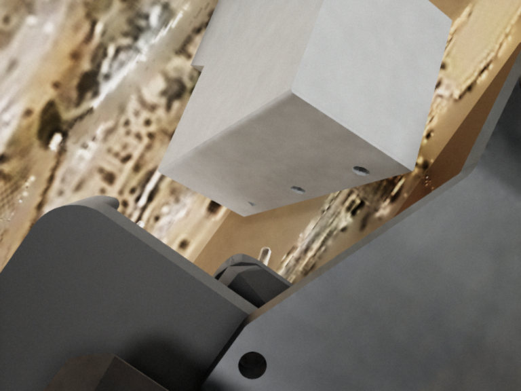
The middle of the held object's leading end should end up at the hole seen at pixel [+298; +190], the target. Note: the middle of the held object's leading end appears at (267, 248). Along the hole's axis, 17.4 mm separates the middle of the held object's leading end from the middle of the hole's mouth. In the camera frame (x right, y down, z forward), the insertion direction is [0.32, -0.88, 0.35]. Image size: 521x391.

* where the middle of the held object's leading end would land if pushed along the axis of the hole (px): (282, 203)
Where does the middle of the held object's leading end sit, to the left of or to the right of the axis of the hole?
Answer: left
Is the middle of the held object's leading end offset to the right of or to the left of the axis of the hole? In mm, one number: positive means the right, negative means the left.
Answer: -3.6
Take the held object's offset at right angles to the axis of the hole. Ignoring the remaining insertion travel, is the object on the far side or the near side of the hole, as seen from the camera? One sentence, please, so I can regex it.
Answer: It is on the far side.
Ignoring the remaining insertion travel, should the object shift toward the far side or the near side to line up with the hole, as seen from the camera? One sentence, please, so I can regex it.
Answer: It should shift toward the near side.
